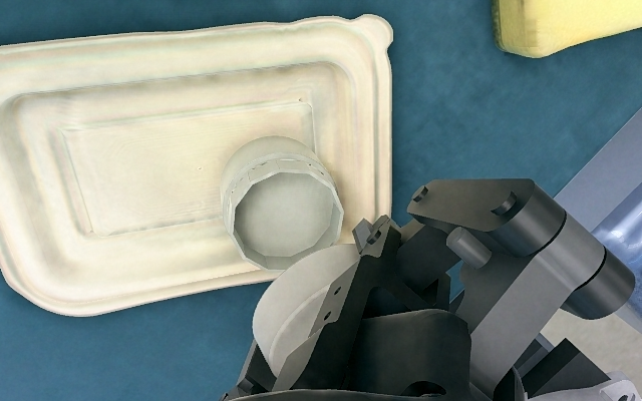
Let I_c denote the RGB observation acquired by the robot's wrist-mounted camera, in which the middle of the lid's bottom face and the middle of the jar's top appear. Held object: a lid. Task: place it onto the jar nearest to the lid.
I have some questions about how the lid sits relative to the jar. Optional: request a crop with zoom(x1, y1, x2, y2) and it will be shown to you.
zoom(160, 61, 500, 401)
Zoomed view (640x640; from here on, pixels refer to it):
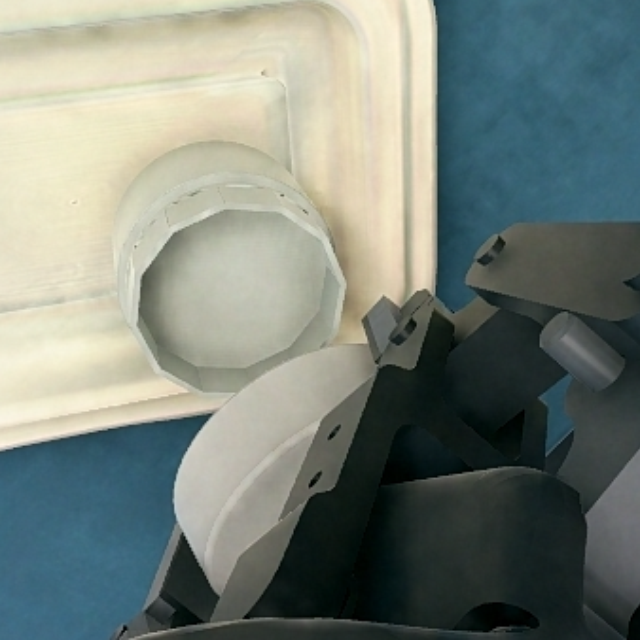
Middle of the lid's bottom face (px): (300, 450)
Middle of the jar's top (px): (240, 305)
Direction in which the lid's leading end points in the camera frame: [-0.48, -0.55, 0.69]
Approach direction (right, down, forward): [-0.22, -0.38, 0.90]
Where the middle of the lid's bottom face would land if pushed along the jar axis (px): (271, 375)
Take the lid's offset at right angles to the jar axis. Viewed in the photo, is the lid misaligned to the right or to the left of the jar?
Right
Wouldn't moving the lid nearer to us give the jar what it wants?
Yes
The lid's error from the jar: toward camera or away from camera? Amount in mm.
Away from camera, 20 mm.
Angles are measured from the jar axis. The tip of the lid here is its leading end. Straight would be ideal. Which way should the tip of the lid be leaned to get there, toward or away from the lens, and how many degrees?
Away from the lens, 18°
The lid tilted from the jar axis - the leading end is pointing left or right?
Left
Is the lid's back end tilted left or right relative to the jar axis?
Right
